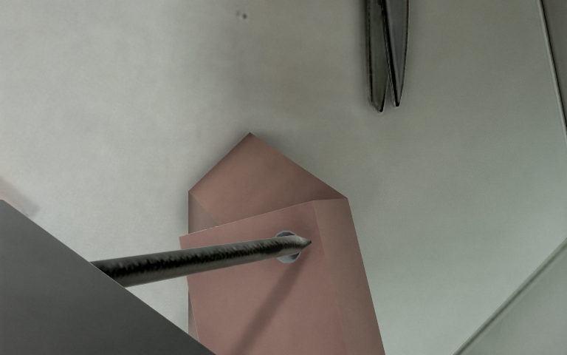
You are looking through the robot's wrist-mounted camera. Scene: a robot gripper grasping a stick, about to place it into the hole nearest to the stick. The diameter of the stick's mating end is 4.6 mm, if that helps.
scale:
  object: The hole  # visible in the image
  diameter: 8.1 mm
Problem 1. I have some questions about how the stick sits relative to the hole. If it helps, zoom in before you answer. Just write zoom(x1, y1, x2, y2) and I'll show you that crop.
zoom(220, 180, 380, 340)
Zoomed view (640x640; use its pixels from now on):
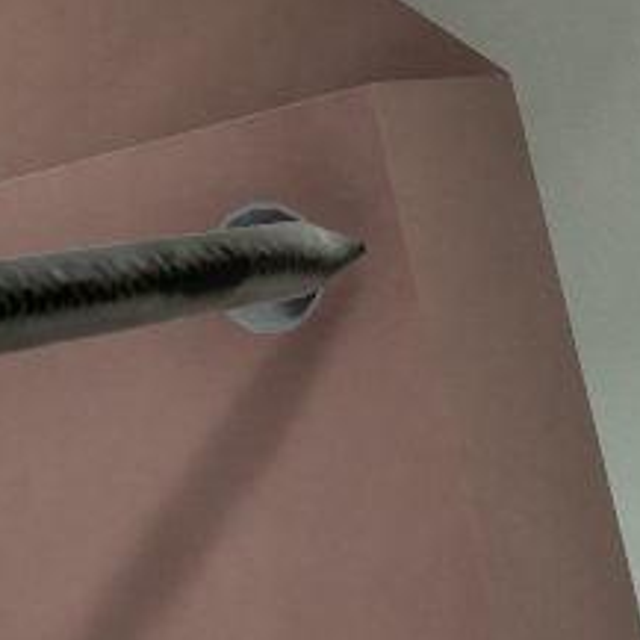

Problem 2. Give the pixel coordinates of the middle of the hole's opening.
(266, 267)

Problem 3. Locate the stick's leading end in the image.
(359, 248)

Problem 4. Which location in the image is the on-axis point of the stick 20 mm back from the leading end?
(202, 274)

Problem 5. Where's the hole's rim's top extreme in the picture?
(253, 208)

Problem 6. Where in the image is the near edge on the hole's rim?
(318, 256)

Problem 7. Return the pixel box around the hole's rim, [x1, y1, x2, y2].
[213, 208, 320, 327]

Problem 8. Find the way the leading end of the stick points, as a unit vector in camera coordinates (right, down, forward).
[0.48, 0.03, 0.88]

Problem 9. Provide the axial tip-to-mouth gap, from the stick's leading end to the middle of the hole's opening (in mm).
2

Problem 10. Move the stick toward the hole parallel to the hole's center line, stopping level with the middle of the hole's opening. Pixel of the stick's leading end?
(373, 245)

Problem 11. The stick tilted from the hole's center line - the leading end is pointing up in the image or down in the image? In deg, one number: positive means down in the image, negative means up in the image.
+1

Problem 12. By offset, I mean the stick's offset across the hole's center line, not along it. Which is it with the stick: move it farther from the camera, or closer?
Move it farther from the camera, 8 mm.

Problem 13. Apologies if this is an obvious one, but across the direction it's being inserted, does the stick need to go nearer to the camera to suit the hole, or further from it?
further
